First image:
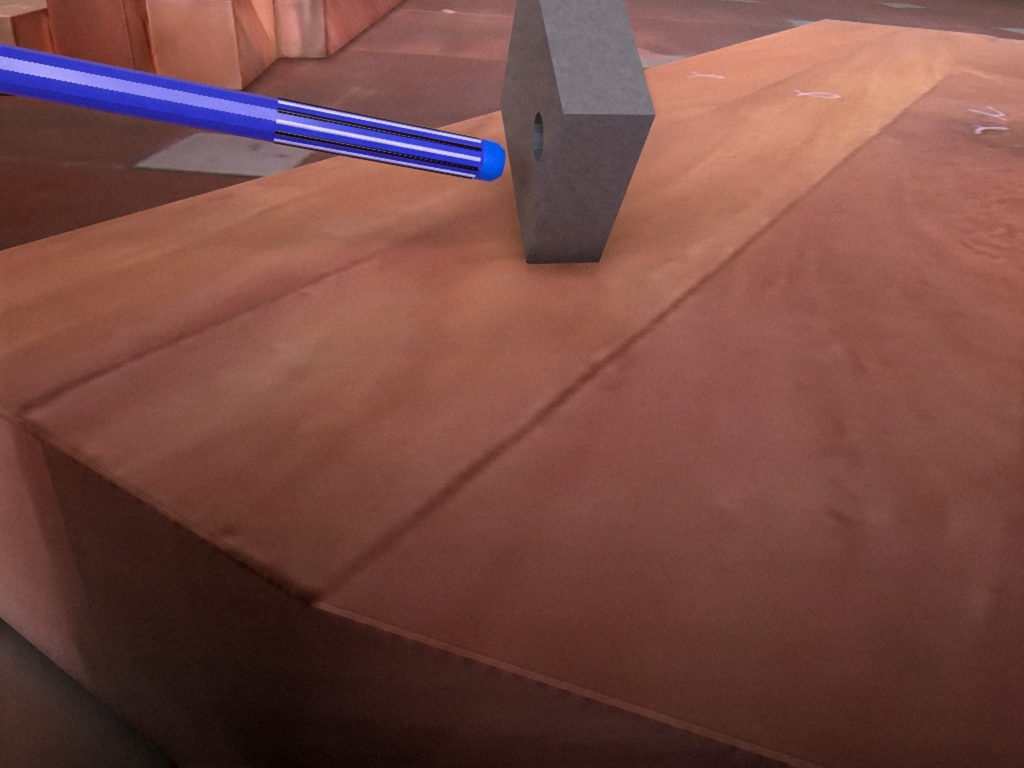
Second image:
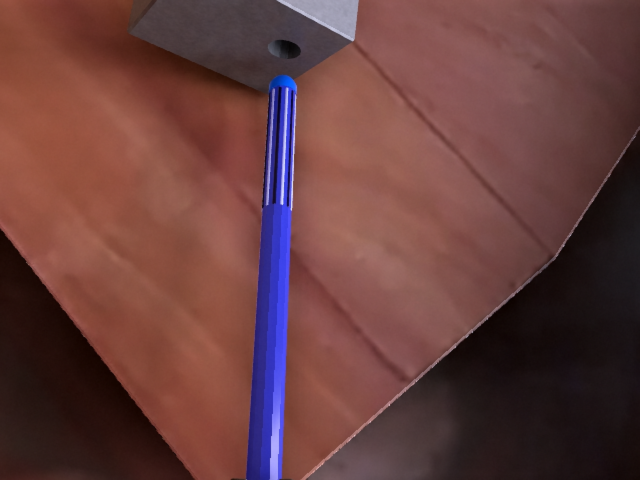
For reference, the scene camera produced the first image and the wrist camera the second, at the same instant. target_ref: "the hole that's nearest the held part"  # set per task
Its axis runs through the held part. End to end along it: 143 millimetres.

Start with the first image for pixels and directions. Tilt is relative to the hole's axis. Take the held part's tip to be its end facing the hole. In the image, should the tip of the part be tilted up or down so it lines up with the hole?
up

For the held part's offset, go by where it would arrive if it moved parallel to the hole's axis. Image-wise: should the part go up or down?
Up

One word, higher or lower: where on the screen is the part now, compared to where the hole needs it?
lower

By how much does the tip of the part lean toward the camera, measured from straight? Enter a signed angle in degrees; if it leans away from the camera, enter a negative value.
-7°

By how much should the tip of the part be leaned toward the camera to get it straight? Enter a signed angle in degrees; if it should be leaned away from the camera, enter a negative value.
7°

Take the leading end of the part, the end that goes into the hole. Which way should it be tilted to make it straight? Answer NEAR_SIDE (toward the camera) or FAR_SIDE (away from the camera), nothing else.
NEAR_SIDE
